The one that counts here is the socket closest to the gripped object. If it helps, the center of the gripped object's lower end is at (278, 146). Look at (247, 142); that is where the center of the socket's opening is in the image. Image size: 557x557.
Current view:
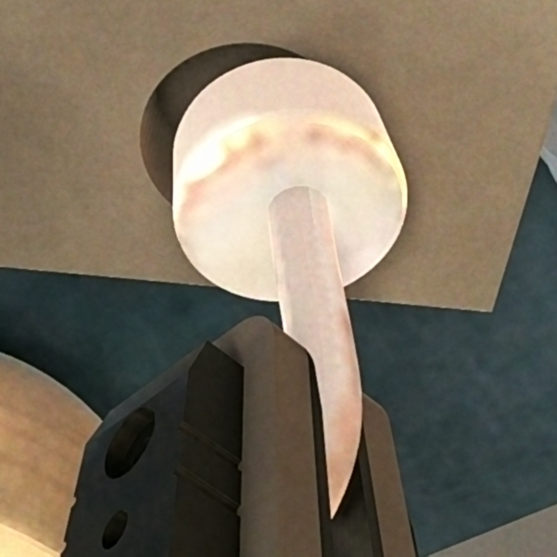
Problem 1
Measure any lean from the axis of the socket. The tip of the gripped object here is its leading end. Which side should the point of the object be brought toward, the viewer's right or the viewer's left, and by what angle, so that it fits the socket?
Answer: The viewer's right, 4°
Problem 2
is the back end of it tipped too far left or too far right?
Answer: right
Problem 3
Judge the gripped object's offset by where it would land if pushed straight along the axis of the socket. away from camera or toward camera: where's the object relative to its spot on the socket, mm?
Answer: toward camera, 1 mm
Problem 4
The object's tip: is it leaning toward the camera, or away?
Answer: toward
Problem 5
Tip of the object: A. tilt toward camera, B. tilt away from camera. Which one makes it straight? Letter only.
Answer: B
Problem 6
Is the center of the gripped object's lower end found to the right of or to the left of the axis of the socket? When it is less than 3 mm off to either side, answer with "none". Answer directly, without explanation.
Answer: right
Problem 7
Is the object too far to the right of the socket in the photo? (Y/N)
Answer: Y
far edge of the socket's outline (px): (250, 232)
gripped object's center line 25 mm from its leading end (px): (300, 259)
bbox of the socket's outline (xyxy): [139, 43, 353, 231]
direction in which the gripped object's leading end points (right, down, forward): [-0.10, -0.48, 0.87]
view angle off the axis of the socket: 28 deg
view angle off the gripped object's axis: 34 deg
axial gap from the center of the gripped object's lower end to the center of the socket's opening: 2 mm
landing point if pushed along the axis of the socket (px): (278, 138)
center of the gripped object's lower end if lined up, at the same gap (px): (247, 150)
